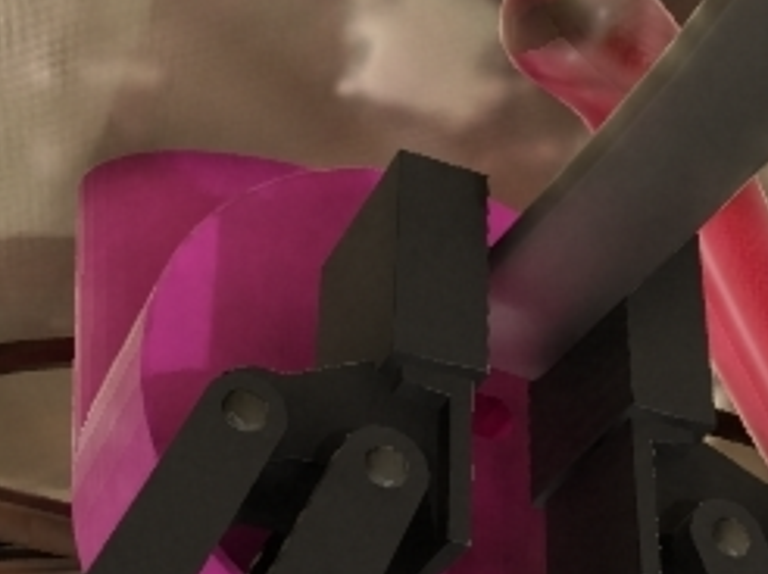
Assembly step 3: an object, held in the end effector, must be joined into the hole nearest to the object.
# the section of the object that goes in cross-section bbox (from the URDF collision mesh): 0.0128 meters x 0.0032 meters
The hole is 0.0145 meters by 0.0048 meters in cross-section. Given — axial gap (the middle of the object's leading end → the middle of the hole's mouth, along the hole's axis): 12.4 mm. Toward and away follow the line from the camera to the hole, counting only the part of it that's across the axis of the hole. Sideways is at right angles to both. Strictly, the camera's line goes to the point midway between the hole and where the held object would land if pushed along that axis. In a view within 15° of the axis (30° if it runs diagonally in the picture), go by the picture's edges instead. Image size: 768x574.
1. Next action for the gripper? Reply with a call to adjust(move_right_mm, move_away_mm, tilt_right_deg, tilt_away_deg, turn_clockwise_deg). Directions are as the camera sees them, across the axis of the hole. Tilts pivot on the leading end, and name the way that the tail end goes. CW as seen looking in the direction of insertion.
adjust(0.1, 3.2, 0, 7, -2)
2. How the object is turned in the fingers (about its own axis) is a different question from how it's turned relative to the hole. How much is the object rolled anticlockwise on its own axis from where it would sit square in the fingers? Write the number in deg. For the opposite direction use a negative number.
-4
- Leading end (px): (482, 352)
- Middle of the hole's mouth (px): (442, 404)
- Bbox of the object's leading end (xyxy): [416, 322, 546, 381]
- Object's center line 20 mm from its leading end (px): (574, 235)
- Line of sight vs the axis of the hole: 41°
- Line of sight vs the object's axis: 35°
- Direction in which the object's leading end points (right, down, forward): [-0.42, 0.50, 0.76]
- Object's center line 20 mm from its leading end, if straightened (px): (589, 217)
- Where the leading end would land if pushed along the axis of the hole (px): (425, 424)
